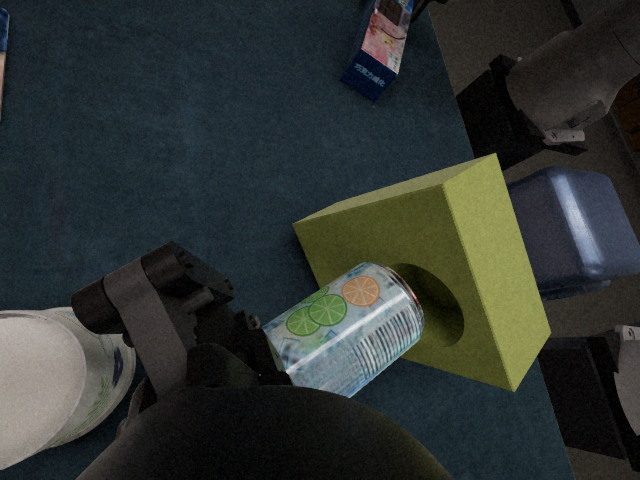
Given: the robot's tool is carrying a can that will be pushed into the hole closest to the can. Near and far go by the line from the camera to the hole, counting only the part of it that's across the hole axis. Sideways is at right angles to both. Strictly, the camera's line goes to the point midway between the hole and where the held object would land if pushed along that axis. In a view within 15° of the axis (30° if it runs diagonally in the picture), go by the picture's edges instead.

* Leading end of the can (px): [392, 297]
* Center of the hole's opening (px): [417, 305]
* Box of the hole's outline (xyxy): [380, 263, 464, 347]
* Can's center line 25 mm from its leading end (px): [361, 320]
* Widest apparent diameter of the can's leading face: 86 px
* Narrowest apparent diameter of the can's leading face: 37 px
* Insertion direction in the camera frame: [0.74, -0.41, 0.53]
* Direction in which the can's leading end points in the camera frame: [0.81, -0.47, 0.35]
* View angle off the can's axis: 64°
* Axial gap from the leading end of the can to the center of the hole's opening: 8.1 mm
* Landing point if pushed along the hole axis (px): [400, 290]
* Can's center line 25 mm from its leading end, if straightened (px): [365, 319]

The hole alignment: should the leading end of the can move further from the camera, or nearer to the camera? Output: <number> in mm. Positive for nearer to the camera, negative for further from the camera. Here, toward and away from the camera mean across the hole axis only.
2.6

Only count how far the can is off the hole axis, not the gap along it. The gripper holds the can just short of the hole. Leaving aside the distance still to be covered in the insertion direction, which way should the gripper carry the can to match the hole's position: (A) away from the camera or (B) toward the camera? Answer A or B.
B

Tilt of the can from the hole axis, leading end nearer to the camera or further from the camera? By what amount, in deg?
11° nearer

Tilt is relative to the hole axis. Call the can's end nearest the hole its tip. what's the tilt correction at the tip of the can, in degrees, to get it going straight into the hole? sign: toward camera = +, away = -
-11°
